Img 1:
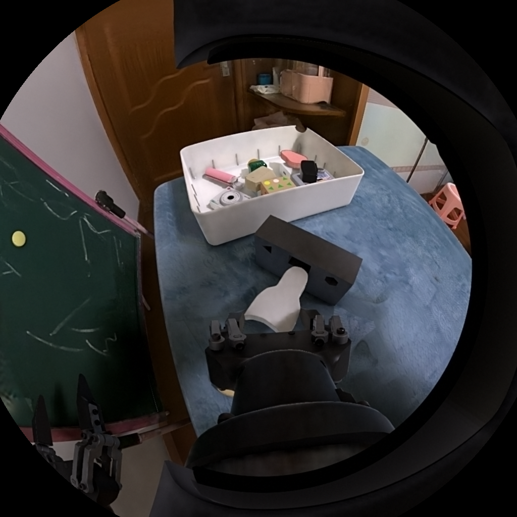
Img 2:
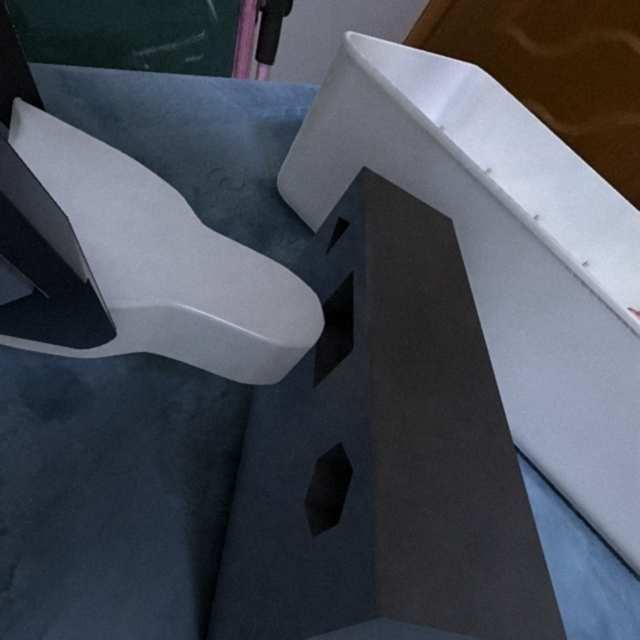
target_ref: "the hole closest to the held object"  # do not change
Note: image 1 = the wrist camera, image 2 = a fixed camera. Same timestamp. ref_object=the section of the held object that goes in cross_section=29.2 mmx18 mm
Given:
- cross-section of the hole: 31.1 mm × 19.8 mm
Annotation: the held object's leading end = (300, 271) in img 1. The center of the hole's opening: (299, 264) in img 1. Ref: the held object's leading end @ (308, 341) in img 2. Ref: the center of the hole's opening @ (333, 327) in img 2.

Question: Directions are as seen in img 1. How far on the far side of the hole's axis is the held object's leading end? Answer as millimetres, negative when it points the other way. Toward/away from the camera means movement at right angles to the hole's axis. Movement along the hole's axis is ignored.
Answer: 2.5
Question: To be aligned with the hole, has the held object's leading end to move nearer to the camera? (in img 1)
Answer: yes
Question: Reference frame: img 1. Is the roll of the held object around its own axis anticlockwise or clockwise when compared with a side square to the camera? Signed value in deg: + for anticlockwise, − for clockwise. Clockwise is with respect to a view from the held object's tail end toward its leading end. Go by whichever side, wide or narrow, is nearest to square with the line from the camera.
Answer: 9
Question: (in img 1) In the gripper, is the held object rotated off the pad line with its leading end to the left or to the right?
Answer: right
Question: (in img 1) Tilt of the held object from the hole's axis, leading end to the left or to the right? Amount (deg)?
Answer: right, 1°
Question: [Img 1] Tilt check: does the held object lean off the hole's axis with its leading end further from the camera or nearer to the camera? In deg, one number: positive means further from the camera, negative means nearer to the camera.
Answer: 1
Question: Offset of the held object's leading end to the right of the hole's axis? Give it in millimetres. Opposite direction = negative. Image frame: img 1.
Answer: 6.4
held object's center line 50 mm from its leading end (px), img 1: (280, 302)
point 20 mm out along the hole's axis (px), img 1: (291, 276)
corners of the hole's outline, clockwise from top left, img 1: (289, 254), (311, 266), (308, 273), (287, 263)
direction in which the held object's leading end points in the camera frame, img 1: [0.55, -0.70, 0.45]
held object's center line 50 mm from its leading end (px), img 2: (125, 258)
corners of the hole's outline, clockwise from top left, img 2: (353, 269), (353, 349), (312, 389), (319, 309)
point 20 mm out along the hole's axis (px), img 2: (270, 298)
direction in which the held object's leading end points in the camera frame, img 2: [0.85, 0.41, 0.34]
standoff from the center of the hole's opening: 5.8 mm
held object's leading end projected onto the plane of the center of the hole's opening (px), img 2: (326, 349)
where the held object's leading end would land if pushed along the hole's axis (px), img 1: (302, 267)
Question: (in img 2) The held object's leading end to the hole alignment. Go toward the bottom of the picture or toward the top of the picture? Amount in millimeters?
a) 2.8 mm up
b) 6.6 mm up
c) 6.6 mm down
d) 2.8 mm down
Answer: b
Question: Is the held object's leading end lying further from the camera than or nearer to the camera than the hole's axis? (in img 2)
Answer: nearer
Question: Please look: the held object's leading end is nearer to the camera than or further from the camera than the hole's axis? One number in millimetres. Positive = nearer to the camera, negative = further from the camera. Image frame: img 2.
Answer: 2.1
